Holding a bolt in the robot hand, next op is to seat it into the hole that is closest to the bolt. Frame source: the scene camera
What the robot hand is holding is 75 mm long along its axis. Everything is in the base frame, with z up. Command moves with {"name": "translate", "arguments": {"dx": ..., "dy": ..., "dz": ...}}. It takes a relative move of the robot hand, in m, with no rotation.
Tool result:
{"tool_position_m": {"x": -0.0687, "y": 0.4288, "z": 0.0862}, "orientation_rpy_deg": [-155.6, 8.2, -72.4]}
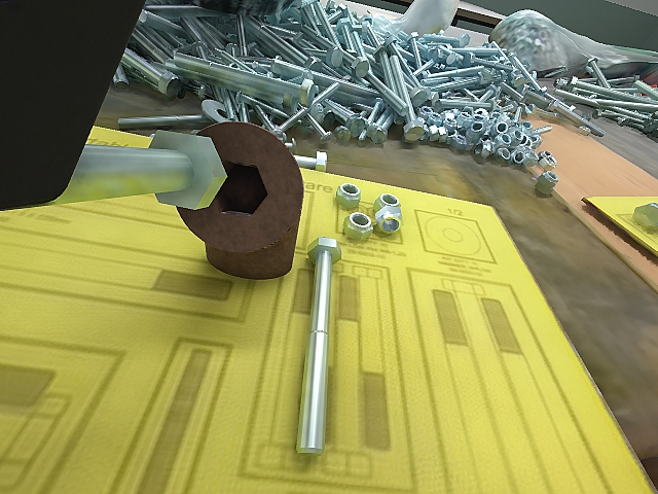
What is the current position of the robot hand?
{"x": -0.0687, "y": 0.4288, "z": 0.0862}
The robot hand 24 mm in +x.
{"name": "translate", "arguments": {"dx": 0.0240, "dy": 0.0000, "dz": 0.0000}}
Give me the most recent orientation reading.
[-155.6, 8.2, -72.4]
